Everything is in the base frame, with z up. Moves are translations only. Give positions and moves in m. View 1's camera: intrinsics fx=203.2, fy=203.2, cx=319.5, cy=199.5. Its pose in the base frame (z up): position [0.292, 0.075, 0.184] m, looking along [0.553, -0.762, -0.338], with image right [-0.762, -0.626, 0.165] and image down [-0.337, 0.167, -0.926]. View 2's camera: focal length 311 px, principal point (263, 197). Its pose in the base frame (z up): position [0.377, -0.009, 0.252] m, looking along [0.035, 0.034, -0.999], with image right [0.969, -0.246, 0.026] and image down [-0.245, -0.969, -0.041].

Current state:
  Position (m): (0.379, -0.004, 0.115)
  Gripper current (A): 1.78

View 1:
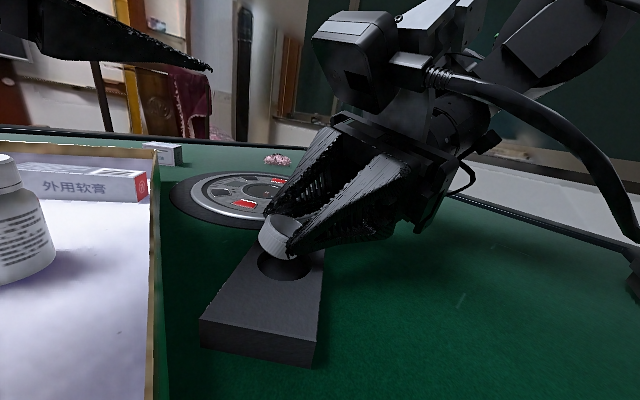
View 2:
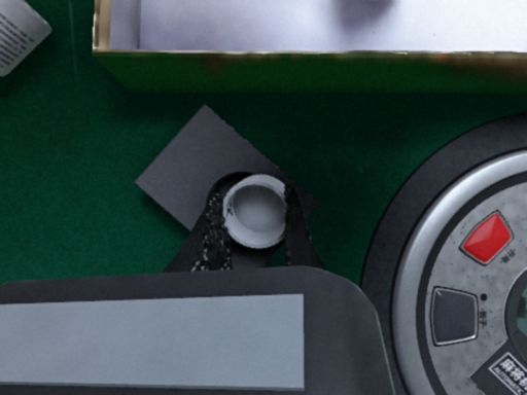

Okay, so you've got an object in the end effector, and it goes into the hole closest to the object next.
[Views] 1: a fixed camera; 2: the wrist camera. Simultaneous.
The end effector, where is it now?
(0.379, -0.004, 0.115)
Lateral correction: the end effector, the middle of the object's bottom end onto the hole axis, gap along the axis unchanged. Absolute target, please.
(0.369, -0.003, 0.115)
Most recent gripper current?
1.78 A
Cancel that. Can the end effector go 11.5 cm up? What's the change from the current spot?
(0.000, 0.000, 0.115)
